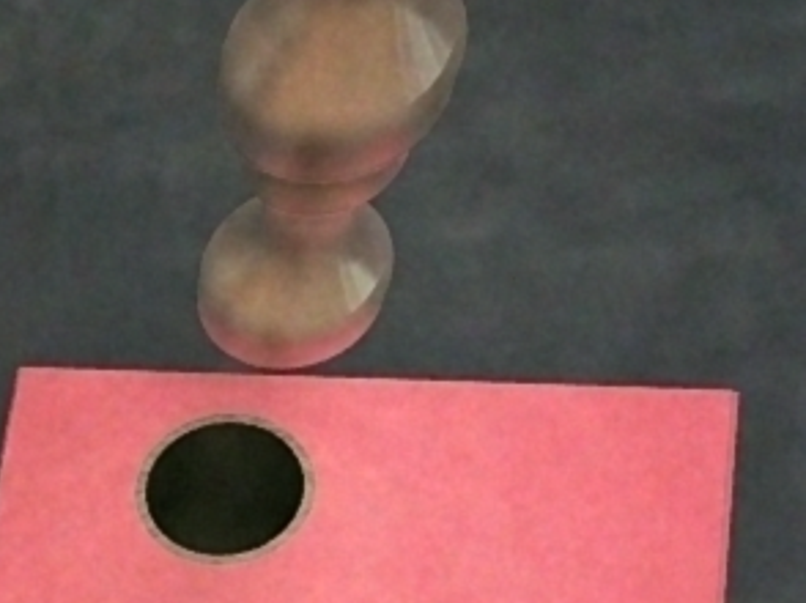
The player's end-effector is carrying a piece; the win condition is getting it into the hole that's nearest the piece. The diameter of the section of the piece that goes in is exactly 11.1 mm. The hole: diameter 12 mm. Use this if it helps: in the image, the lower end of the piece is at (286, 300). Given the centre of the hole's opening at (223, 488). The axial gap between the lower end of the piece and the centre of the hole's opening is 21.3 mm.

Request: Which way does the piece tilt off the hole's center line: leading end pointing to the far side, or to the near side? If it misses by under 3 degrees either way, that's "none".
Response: none
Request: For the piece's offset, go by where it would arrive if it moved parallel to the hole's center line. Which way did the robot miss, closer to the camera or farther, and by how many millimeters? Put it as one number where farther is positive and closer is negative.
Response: +2.2 mm
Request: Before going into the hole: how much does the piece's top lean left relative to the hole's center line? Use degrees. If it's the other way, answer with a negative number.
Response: -1
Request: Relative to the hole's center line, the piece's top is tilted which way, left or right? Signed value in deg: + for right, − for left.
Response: 1
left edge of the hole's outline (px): (146, 481)
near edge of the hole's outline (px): (210, 556)
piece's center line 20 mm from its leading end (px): (348, 35)
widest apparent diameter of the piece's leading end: 187 px
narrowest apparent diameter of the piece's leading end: 146 px
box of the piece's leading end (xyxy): [195, 227, 381, 376]
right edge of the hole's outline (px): (303, 495)
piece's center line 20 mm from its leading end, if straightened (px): (341, 41)
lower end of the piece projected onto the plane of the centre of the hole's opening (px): (251, 465)
